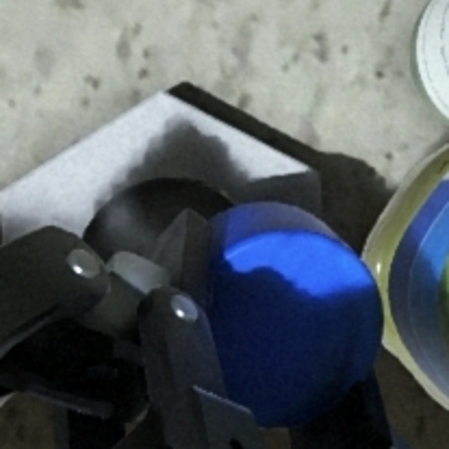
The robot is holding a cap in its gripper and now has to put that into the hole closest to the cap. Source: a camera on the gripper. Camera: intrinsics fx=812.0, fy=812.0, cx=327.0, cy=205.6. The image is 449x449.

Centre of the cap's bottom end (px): (260, 290)
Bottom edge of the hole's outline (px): (174, 368)
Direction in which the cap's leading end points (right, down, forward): [-0.27, -0.24, 0.93]
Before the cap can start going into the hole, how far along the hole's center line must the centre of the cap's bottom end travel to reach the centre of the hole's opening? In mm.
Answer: Can't tell exactly from nearly end-on: probably 8 to 29 mm. A look from the side would settle it.
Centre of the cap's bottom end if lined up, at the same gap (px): (182, 281)
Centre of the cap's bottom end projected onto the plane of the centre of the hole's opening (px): (245, 281)
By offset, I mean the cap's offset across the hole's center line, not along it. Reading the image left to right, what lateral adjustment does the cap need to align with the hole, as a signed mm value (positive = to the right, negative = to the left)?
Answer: -17 mm
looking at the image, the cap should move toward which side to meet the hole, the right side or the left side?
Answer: the left side
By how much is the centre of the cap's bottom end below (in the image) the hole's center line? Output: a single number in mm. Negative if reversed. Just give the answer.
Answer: 3
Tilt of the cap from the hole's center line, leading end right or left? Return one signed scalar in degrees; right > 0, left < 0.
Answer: 0
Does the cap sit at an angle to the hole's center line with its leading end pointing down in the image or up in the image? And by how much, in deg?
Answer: Up, 12°
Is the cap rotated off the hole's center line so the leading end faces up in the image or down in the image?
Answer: Up
